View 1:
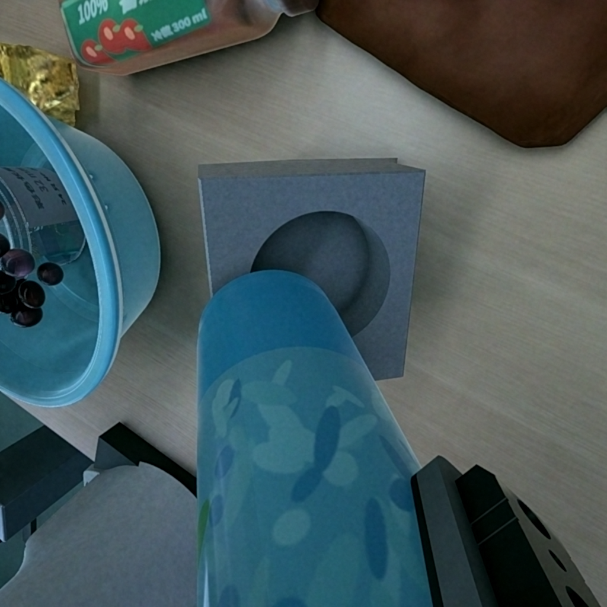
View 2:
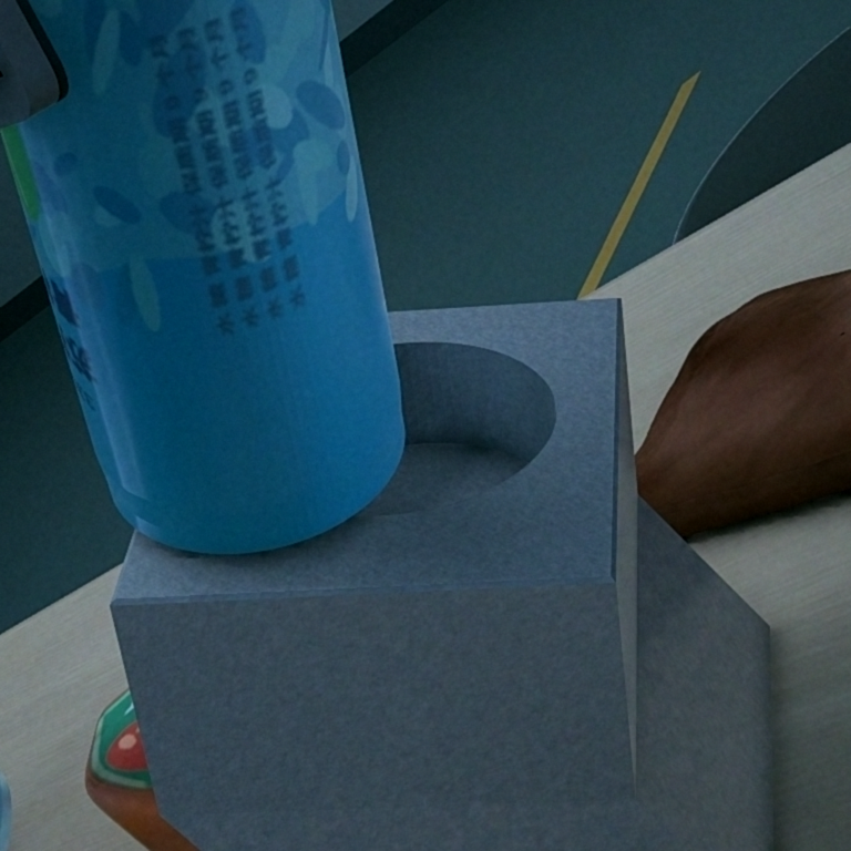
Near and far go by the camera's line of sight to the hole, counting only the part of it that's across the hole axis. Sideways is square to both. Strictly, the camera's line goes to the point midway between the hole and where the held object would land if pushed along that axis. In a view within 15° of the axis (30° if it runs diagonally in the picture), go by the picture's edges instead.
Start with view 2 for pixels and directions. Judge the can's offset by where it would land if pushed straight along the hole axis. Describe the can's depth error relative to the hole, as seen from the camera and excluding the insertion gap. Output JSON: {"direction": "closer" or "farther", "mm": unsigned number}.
{"direction": "closer", "mm": 9.8}

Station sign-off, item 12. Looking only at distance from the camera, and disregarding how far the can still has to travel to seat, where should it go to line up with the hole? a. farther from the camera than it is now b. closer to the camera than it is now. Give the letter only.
a

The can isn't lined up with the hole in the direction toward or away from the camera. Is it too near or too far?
Too near

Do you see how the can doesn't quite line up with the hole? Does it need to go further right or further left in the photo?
It needs to go further right.

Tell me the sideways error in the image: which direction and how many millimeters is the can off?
Left, 24.6 mm

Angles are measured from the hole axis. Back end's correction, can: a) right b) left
a

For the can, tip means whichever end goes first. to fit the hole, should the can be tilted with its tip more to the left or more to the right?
left

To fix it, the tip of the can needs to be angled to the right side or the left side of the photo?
It needs to be angled to the left side.

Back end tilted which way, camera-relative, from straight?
Toward the camera.
